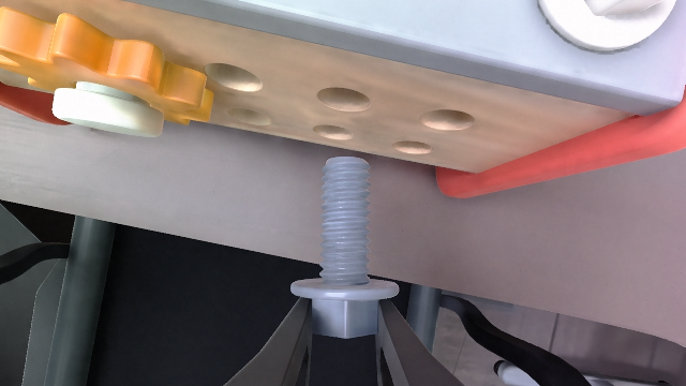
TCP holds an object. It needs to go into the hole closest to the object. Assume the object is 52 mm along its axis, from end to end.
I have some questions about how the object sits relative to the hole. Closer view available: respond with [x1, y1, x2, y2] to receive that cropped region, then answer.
[180, 46, 520, 386]
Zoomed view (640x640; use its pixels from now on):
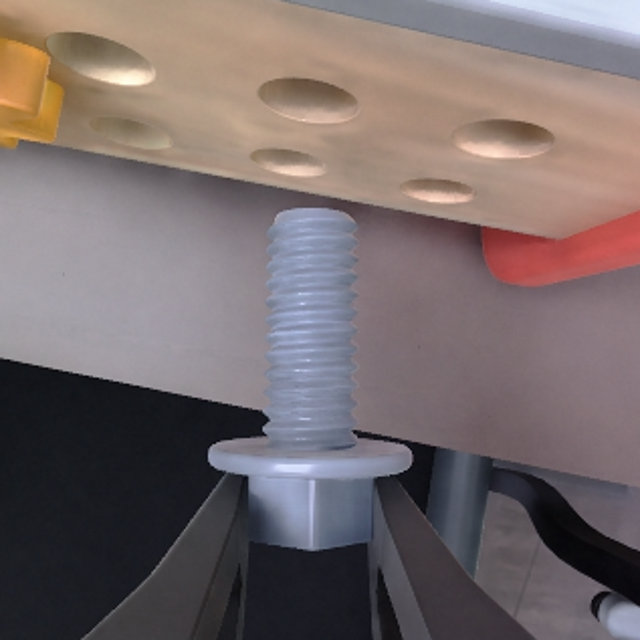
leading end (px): [315, 217]
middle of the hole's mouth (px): [308, 101]
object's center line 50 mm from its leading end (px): [312, 518]
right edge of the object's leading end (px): [357, 218]
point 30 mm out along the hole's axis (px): [280, 273]
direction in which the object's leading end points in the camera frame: [0.01, -0.99, 0.16]
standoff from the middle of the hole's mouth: 19 mm
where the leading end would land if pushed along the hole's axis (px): [331, 116]
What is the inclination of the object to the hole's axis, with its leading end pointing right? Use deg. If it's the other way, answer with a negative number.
-8
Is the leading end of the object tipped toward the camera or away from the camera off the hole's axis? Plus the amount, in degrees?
0°
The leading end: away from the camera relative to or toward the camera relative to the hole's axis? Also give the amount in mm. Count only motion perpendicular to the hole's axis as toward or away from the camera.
away, 5 mm
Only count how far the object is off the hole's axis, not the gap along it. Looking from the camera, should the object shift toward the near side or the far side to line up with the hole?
Near side
